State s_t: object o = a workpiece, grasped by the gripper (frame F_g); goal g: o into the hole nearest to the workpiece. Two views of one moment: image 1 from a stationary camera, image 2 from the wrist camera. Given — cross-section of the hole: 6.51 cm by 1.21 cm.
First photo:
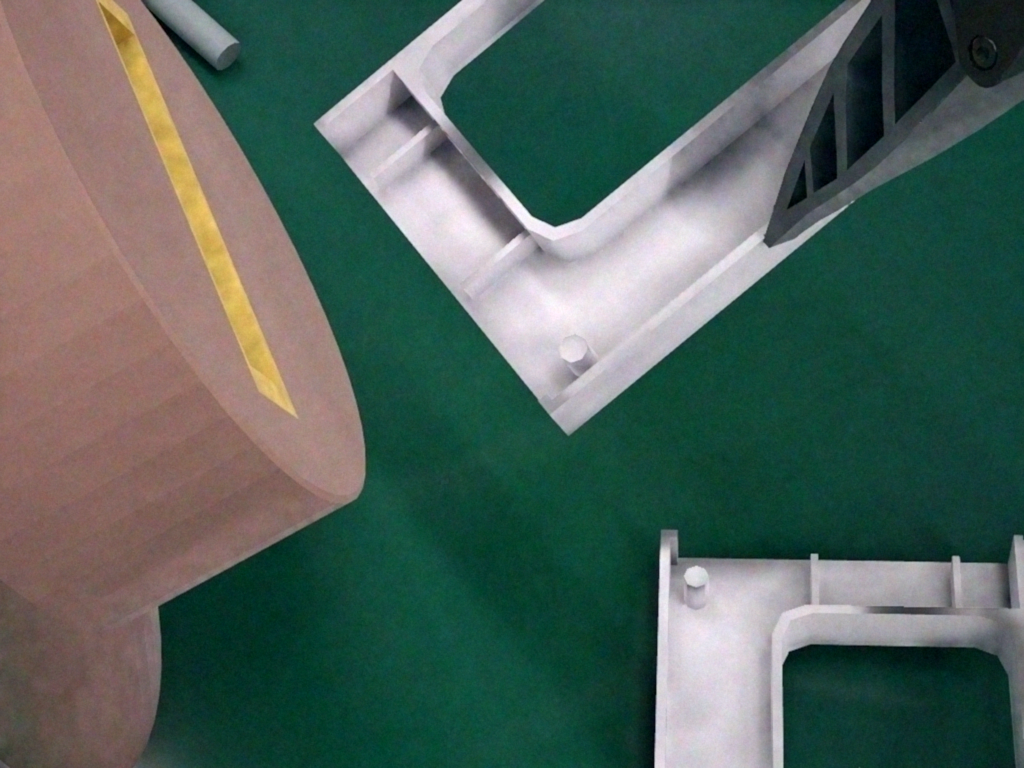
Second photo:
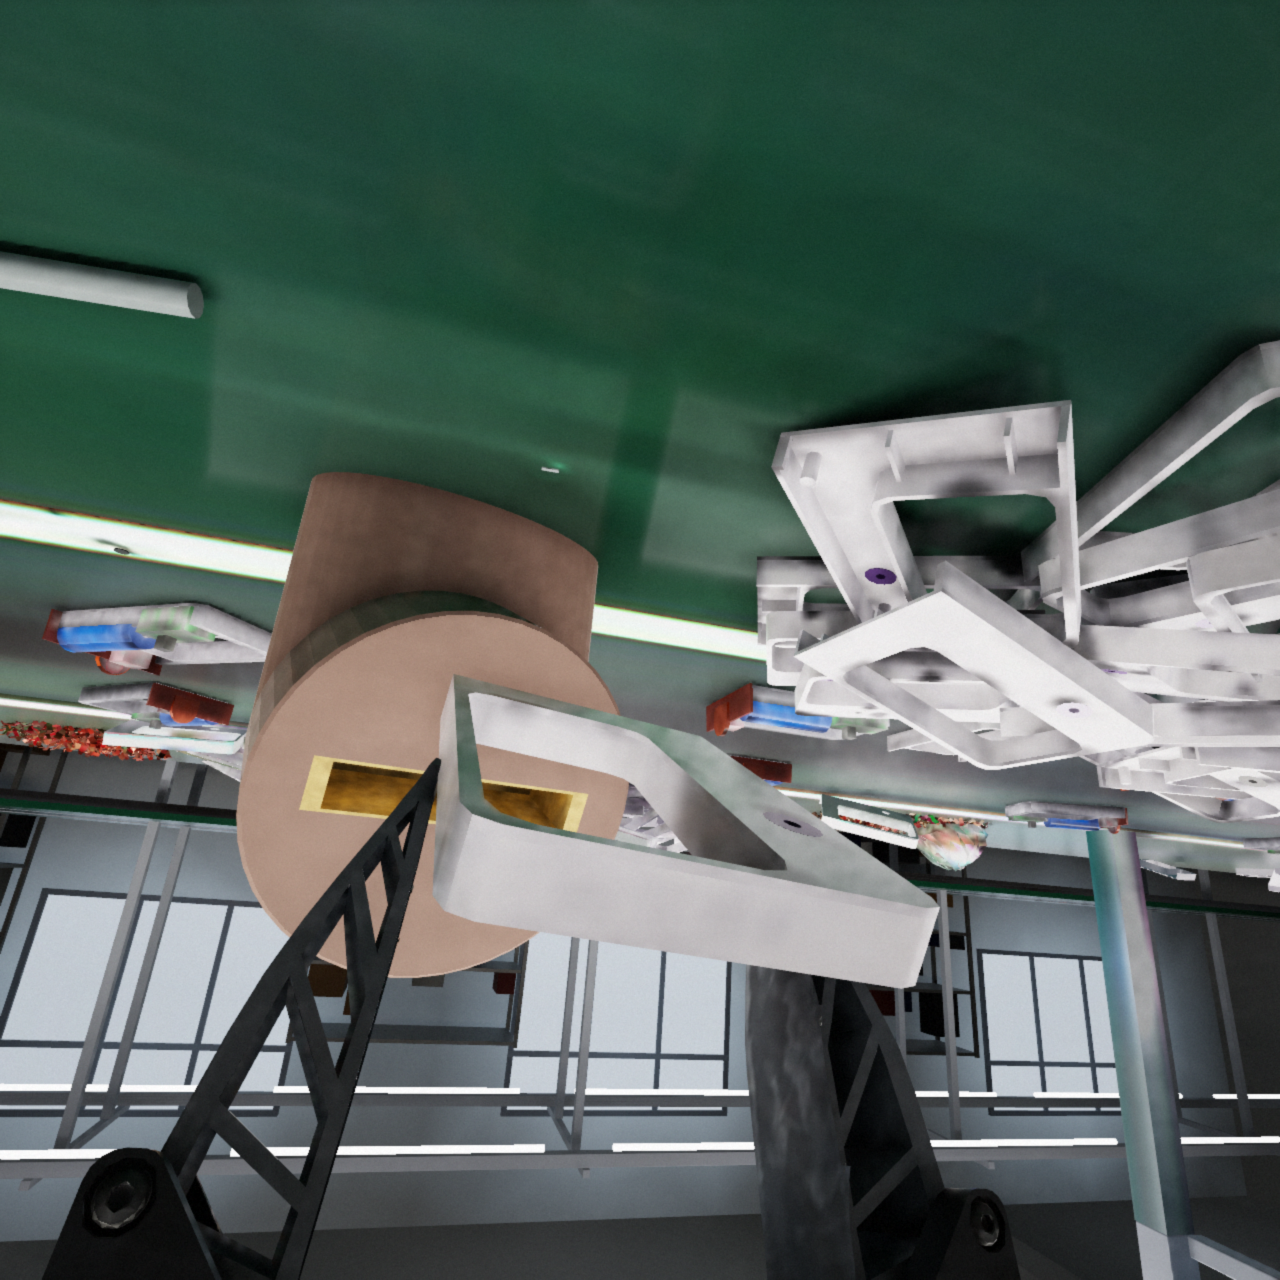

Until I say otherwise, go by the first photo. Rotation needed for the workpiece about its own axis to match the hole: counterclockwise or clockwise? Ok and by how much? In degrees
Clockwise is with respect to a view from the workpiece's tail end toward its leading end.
0 degrees

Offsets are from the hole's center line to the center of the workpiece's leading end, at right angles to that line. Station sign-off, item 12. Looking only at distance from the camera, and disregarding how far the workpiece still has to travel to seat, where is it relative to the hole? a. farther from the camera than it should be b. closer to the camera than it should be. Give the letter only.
a

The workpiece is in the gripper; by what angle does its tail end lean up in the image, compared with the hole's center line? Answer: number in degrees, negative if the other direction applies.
10

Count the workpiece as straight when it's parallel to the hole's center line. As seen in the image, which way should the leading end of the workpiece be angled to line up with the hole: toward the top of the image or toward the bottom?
top

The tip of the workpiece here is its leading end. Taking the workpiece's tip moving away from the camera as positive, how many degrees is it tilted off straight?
-8°

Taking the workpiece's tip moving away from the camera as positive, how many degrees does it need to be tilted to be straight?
8°
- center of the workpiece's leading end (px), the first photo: x=437, y=276
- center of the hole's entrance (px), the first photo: x=189, y=190
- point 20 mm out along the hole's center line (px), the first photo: x=307, y=123
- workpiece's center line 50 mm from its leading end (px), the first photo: x=690, y=67
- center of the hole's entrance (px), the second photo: x=457, y=801
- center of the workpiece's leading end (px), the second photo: x=577, y=727
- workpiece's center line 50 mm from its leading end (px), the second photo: x=626, y=791
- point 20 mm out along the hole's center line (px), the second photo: x=475, y=833
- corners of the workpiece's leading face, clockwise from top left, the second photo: x=453, y=673, x=700, y=736, x=688, y=776, x=440, y=718
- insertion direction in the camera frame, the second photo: [-0.45, -0.19, 0.87]
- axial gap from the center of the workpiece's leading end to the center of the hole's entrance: 22.9 mm
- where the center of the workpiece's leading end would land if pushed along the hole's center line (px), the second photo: x=546, y=702
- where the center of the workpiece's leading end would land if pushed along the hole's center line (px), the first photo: x=309, y=347

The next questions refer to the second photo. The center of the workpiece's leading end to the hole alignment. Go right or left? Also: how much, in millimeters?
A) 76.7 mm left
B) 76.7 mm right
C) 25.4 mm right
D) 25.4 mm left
D

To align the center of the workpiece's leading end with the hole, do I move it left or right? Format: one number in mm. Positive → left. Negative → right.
25.4
